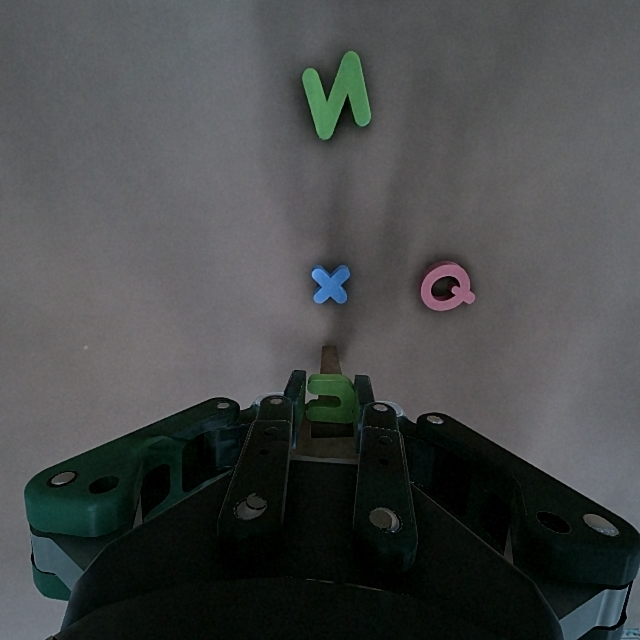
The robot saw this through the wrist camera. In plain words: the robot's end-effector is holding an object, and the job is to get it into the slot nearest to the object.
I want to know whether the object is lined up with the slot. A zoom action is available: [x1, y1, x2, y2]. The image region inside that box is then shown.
[280, 350, 380, 450]
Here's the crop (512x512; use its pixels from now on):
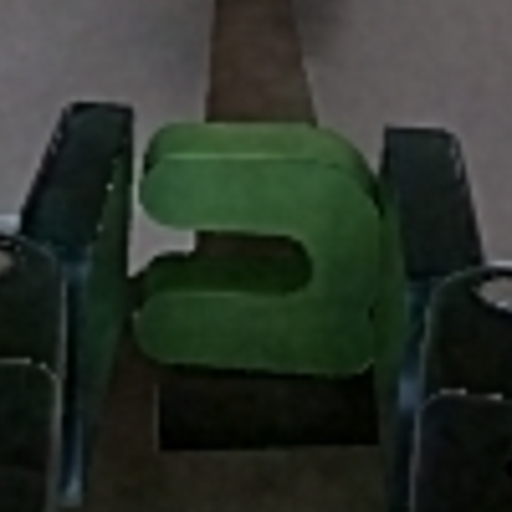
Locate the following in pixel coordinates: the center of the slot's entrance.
(280, 412)
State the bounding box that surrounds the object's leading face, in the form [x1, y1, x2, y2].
[153, 329, 369, 378]
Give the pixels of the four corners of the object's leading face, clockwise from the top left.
(159, 329), (364, 333), (369, 378), (153, 374)
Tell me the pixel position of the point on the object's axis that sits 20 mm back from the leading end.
(262, 170)
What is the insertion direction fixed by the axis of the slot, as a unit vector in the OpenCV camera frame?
[0.03, 0.89, 0.46]
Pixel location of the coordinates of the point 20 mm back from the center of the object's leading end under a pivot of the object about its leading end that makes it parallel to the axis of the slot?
(257, 196)
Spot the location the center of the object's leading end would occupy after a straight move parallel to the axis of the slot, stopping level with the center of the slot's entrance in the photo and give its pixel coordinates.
(261, 388)
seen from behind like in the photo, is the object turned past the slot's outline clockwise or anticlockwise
clockwise
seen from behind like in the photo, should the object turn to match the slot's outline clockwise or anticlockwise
anticlockwise
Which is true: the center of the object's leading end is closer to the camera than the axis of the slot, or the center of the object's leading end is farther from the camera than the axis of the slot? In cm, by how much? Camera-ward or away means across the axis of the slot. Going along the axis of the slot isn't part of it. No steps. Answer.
Farther, 0.32 cm
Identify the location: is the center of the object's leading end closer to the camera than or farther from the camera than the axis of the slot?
Farther
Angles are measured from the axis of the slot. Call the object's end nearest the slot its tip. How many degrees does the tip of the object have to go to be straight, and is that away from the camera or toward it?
14°, away from the camera
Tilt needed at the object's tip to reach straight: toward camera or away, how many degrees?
Away, 14°
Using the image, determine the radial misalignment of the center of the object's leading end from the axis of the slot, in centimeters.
0.37 cm
